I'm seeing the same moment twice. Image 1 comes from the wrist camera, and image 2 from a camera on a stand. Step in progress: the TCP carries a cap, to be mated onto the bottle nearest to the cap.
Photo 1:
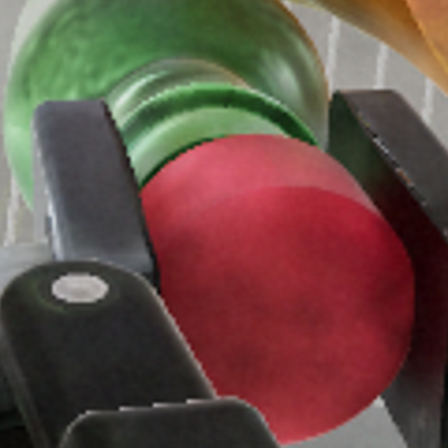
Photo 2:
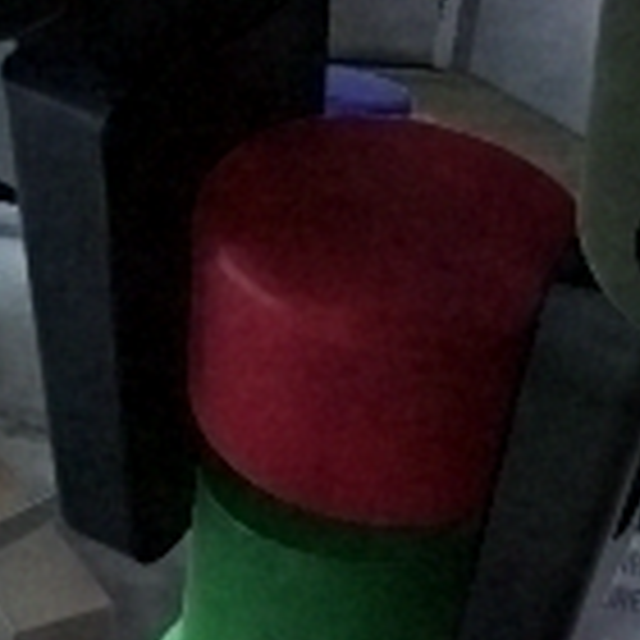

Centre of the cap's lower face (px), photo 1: (244,256)
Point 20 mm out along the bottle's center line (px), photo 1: (260,294)
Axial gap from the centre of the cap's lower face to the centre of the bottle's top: 6.2 mm
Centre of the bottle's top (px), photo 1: (233,245)
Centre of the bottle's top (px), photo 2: (365,468)
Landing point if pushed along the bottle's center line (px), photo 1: (237,242)
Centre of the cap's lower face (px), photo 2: (384,389)
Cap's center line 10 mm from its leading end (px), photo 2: (407,269)
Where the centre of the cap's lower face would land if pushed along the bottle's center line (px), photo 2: (372,468)
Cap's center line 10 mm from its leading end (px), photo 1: (271,304)
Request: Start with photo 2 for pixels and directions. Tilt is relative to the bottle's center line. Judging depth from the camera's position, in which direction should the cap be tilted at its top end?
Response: Away from the camera's position
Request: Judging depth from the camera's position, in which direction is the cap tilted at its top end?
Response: Toward the camera's position
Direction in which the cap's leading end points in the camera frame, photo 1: [-0.07, -0.28, 0.96]
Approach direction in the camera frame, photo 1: [0.05, -0.07, 1.00]
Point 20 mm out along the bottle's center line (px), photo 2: (408,191)
